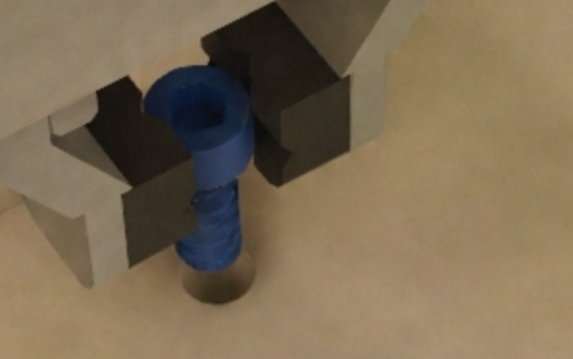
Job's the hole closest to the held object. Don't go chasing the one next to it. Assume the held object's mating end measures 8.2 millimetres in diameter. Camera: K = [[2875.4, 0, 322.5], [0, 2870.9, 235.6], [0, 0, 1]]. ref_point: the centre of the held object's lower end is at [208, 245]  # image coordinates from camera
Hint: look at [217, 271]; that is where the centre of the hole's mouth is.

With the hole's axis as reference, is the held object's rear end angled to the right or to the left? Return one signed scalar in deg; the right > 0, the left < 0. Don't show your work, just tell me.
-1

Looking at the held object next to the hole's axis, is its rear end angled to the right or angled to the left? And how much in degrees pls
Left, 1 degree

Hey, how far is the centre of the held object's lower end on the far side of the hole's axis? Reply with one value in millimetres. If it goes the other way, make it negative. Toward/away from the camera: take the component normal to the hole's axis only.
+3

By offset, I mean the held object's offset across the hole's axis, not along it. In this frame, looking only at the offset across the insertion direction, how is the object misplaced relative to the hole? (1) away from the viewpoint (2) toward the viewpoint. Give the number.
1

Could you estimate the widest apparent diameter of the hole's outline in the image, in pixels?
74 px

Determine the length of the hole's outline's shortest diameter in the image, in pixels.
61 px

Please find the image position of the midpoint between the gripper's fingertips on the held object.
[203, 180]

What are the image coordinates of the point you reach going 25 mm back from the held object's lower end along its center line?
[196, 123]

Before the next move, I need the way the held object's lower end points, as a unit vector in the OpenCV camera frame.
[0.03, 0.57, 0.82]

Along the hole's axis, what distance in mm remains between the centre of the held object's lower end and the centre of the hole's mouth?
2 mm

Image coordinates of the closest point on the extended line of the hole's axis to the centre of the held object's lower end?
[216, 261]

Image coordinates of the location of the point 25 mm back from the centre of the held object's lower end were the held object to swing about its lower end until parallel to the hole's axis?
[200, 123]

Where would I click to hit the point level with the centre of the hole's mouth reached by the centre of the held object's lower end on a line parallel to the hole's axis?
[209, 255]
